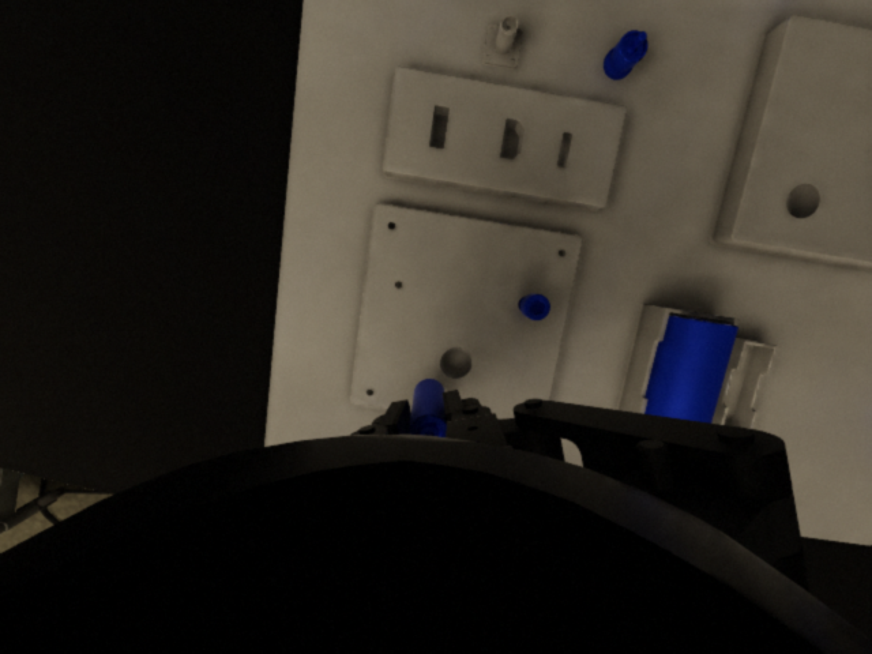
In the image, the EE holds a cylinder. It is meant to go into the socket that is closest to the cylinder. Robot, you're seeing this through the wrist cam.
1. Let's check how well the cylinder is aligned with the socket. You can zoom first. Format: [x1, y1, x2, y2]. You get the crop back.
[330, 320, 470, 460]
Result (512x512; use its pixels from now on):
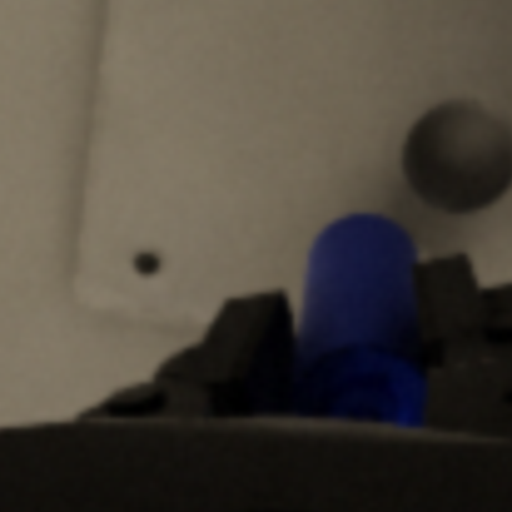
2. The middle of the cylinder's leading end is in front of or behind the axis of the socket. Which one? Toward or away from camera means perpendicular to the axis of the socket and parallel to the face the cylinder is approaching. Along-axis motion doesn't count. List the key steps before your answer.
Leading end at [363, 267], socket at [461, 157]
Gap along the axis ≈ 12.3 mm
Pushed straight in, it lands at [363, 240]
Its miss has a component of 70.8 px away from the viewer
Scale that way ≈ 6.4 px/mm
Offset = 70.8 / 6.4 = 11.1 mm
Final answer: Behind
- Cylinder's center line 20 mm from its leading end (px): [363, 318]
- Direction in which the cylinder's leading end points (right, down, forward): [-0.02, -0.14, 0.99]
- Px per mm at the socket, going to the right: 6.6
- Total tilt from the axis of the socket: 1 deg
